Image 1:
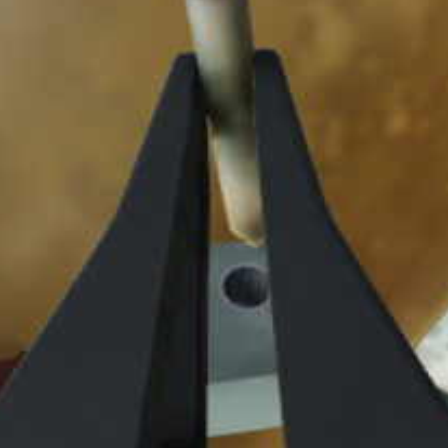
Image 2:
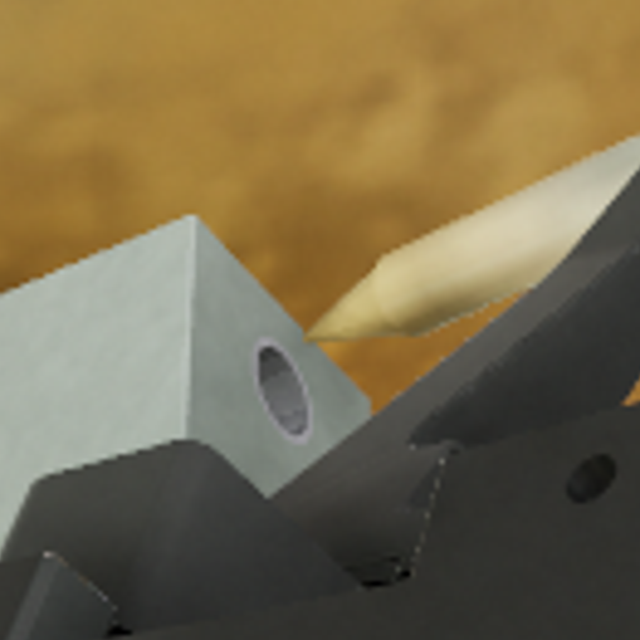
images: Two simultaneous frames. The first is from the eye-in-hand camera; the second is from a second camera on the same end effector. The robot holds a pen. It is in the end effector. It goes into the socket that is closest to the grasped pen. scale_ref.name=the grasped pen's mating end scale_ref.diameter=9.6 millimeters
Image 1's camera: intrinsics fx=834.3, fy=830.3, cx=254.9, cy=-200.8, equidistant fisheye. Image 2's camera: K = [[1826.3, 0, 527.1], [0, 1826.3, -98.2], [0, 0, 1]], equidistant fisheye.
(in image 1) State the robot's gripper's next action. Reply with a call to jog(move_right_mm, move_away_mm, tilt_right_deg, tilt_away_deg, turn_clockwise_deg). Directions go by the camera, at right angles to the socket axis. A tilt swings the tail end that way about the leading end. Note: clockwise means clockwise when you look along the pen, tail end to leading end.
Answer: jog(-1.0, -10.0, 6, 6, 0)
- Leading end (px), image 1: [256, 246]
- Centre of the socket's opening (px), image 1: [247, 286]
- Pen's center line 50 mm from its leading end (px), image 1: [236, 127]
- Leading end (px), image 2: [306, 339]
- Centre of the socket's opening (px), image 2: [282, 390]
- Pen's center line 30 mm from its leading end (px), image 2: [531, 236]
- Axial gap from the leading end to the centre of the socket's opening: 0.8 mm
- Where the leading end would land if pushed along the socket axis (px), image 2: [299, 341]
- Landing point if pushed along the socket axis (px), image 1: [256, 248]
